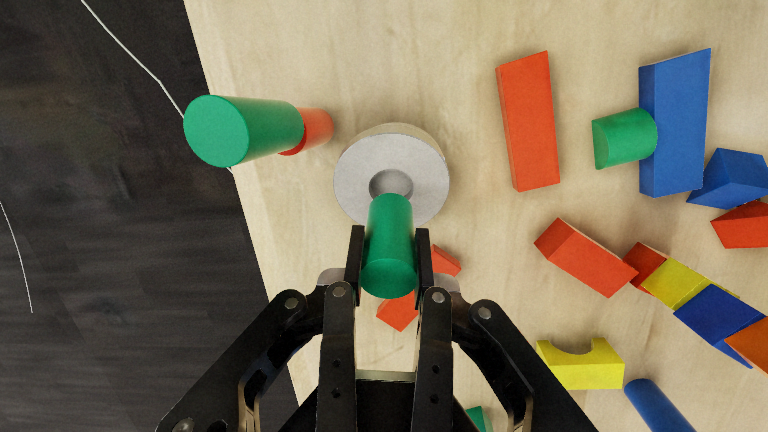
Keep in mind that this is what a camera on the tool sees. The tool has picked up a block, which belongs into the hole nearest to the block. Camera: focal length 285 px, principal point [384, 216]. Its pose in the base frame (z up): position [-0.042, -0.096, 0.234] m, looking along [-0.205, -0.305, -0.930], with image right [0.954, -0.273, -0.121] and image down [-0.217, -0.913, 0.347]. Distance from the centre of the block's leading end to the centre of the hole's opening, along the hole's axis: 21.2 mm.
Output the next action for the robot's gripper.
Swing the block's tail end 2.1° away from the viewer, pivoting on its leading end. Move the block 4 mm toward the viewer. Then guide it straight in.
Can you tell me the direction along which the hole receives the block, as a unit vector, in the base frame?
[0.00, 0.31, -0.95]
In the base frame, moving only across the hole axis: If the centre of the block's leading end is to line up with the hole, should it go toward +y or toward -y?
+y
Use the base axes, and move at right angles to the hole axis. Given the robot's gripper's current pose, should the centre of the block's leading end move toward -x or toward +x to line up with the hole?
+x
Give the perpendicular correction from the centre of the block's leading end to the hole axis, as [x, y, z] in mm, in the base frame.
[1.3, 3.6, 1.2]
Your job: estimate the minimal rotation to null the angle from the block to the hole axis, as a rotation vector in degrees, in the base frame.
[2, 0, 0]
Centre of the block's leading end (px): [390, 211]
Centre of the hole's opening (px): [391, 188]
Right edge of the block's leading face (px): [412, 211]
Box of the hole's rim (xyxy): [368, 168, 413, 207]
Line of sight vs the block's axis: 34.9°
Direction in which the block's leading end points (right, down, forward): [0.04, -0.58, 0.81]
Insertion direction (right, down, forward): [0.03, -0.61, 0.79]
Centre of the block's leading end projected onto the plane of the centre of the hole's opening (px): [390, 193]
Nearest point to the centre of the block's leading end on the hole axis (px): [390, 206]
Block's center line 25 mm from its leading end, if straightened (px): [390, 236]
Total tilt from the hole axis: 2.2°
